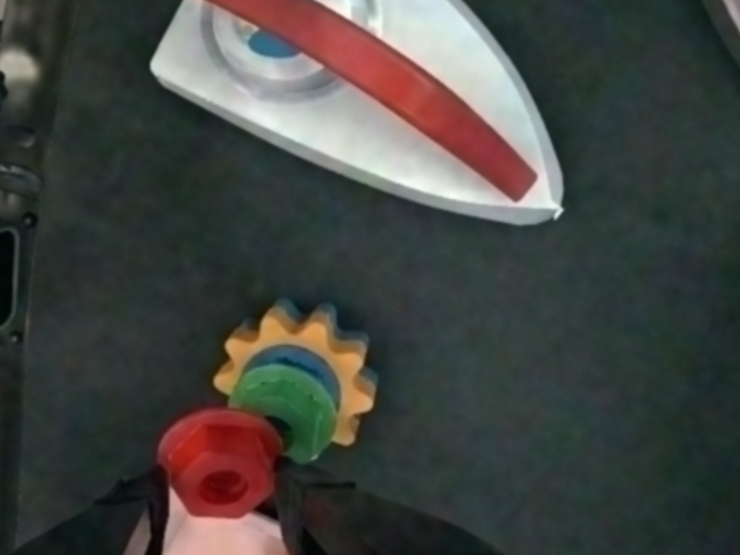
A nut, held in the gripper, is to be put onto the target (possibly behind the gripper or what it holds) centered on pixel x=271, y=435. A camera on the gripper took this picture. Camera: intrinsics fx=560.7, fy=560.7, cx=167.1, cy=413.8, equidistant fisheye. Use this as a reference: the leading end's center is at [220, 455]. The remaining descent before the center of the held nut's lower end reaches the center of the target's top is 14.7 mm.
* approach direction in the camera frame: [0.40, -0.51, 0.76]
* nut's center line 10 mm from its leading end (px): [222, 481]
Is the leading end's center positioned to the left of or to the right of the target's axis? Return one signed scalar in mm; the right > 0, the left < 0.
-10.4
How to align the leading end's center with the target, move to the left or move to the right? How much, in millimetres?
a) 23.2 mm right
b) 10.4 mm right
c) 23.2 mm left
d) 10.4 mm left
b
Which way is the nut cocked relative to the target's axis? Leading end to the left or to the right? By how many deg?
24 degrees left
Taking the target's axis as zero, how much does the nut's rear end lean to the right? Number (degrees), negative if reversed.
24
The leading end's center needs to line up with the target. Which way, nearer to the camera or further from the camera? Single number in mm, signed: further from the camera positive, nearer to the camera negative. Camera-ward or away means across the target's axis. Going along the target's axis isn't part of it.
-3.3
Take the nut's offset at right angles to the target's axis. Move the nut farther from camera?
No
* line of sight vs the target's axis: 36 degrees
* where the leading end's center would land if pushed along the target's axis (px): [236, 426]
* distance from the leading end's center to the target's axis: 10.9 mm
